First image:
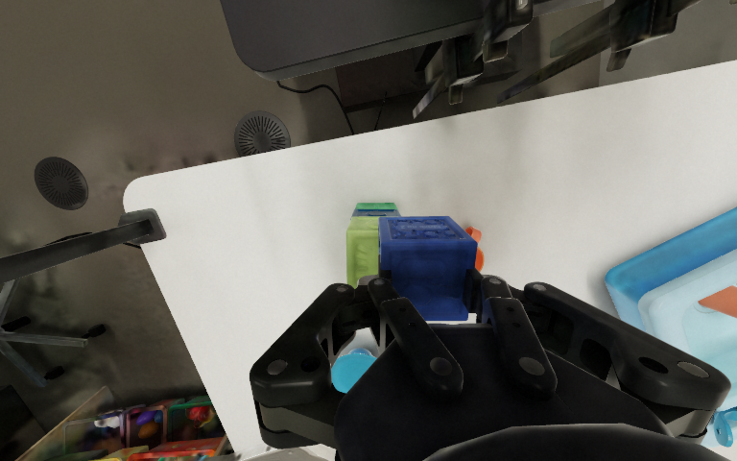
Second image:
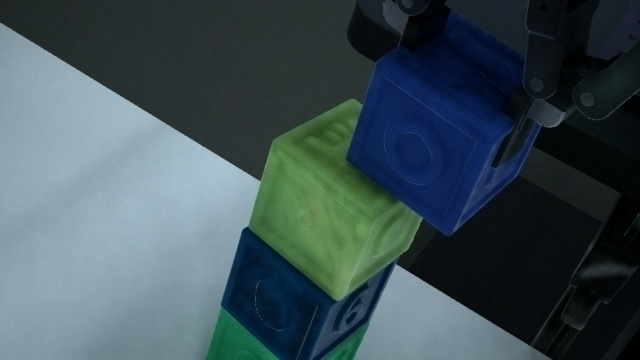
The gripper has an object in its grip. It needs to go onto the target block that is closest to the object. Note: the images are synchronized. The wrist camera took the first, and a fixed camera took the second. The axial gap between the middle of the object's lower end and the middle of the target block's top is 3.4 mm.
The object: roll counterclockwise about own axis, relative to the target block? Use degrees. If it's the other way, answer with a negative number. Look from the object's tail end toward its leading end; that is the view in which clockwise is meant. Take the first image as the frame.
0.9

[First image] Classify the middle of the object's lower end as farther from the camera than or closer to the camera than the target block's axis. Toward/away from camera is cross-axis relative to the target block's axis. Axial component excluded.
Closer

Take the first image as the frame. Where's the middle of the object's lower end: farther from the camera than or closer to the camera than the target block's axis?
Closer

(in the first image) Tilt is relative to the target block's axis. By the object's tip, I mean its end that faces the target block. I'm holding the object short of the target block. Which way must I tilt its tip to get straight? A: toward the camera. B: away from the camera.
B

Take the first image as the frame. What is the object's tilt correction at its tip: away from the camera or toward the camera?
The tip needs 4.0° away from the camera.

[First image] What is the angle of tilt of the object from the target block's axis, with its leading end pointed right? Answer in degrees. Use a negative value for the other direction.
1.1

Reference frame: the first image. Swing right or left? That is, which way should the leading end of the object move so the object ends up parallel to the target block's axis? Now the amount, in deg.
Left, 1.1°
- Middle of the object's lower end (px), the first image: [412, 248]
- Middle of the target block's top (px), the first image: [379, 262]
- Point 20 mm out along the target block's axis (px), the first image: [380, 272]
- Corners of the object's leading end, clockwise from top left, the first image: [378, 216], [450, 215], [444, 277], [378, 278]
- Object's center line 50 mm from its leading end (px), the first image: [425, 281]
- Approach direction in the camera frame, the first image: [0.02, -0.27, 0.96]
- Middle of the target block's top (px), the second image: [362, 151]
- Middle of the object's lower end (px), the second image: [431, 169]
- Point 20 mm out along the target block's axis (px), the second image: [376, 114]
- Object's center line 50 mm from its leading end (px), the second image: [469, 77]
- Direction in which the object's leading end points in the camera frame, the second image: [-0.21, 0.69, 0.69]
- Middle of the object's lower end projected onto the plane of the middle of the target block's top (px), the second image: [429, 175]
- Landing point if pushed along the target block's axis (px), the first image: [412, 246]

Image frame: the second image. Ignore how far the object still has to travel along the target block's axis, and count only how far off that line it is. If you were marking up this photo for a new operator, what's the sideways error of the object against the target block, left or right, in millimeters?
Right, 29 mm

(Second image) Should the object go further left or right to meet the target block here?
left
